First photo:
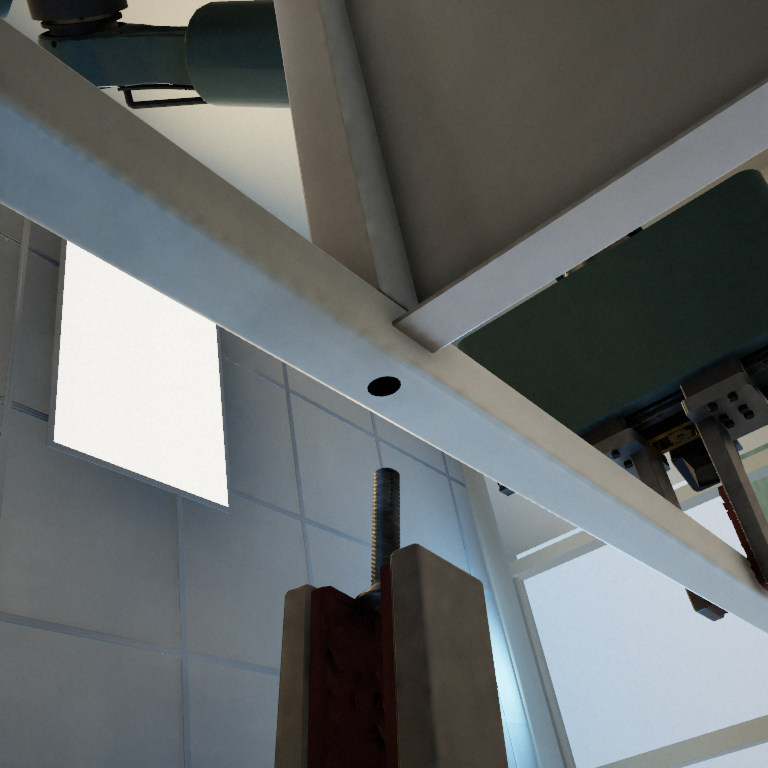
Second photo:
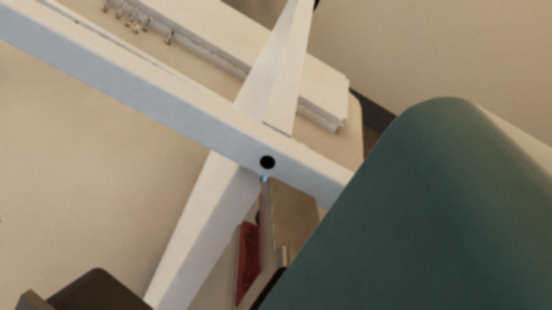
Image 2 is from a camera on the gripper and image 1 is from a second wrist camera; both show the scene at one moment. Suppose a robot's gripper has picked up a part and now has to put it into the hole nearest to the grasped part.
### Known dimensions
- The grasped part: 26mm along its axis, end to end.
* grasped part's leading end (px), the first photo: [386, 473]
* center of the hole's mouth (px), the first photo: [384, 386]
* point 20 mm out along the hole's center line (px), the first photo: [402, 478]
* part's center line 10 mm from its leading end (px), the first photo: [386, 521]
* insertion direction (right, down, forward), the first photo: [-0.16, -0.80, 0.58]
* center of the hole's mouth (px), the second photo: [267, 162]
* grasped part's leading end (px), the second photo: [266, 178]
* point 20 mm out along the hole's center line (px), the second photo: [261, 188]
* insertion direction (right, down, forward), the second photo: [0.10, -0.47, 0.88]
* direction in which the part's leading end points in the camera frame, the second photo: [-0.08, -0.48, 0.88]
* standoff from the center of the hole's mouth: 17.4 mm
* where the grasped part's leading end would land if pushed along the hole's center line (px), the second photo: [271, 156]
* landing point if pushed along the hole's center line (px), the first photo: [371, 393]

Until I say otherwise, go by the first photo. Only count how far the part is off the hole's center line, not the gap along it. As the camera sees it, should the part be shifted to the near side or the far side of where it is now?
the near side

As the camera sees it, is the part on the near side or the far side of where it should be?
the far side

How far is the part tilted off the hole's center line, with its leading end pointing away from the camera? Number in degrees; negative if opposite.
5
